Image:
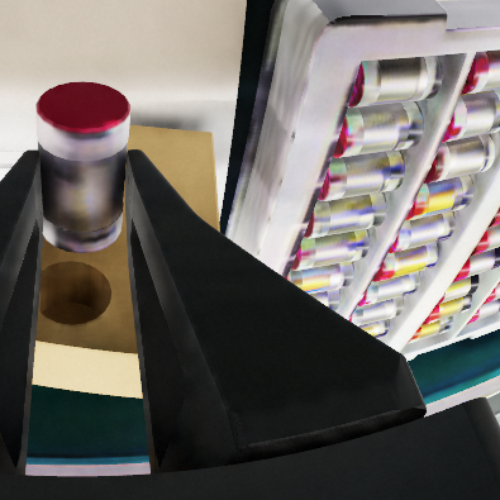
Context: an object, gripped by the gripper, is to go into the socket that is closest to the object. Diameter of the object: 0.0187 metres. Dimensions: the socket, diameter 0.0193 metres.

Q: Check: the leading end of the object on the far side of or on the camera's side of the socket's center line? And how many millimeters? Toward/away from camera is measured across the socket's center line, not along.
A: far side, 7.6 mm
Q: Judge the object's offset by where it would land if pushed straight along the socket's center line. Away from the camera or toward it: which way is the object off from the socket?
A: away
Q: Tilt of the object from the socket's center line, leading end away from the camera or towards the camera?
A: towards
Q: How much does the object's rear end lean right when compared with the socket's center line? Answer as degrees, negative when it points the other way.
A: -1
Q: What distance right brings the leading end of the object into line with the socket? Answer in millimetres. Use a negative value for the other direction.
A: -1.5
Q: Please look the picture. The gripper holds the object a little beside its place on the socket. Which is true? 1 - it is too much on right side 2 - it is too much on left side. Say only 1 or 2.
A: 1
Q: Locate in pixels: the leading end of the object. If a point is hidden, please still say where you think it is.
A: [80, 225]
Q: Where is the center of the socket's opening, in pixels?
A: [71, 291]
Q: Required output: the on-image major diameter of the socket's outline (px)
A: 80 px
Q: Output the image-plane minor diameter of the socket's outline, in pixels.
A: 63 px
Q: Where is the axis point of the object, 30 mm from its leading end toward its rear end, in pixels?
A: [83, 119]
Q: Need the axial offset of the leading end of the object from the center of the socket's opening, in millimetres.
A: 17.2 mm
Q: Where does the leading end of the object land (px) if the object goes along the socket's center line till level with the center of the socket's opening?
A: [78, 268]
